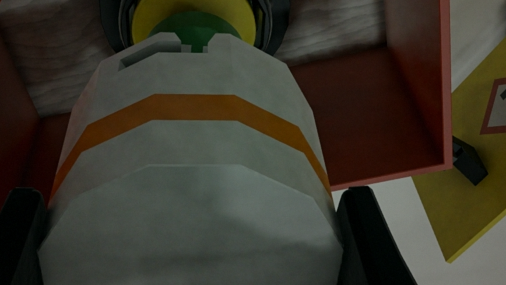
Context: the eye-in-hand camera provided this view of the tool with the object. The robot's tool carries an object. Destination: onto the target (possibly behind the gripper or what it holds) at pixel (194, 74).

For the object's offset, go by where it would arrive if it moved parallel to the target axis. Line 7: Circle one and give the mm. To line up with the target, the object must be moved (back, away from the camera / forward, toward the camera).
Back, away from the camera, 1.6 mm
